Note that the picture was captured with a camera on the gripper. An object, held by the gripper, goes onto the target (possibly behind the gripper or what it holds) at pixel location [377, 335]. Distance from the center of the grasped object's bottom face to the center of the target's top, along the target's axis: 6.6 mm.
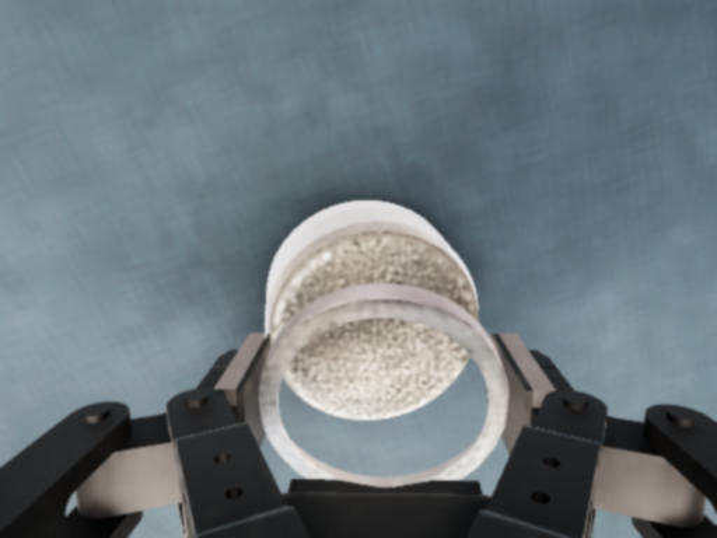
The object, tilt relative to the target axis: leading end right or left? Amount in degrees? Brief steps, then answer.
Leading end at (382, 390)
10 mm back along its center line: (382, 415)
If it were straight, that would be at (389, 414)
The difference has a component of 6.8 px left
At about 4.1 px/mm, that's 6.8 / 4.1 = 1.7 mm
Its back end leans asin(1.7 / 10) = 10° that way, so its leading end points right
So: 10 deg right

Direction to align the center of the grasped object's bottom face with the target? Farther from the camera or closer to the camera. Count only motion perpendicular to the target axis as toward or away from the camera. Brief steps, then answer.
Leading end at (382, 390), target at (377, 335)
Gap along the axis ≈ 6.6 mm
Pushed straight on, it lands at (378, 376)
Its miss has a component of 39.2 px farther from the camera
Scale that way ≈ 3.19 px/mm
Offset = 39.2 / 3.19 = 12.3 mm
So: closer

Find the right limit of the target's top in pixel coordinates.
(478, 304)

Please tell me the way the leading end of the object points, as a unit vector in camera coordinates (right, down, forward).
[0.03, -0.41, 0.91]

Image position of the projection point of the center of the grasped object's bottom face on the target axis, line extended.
(381, 348)
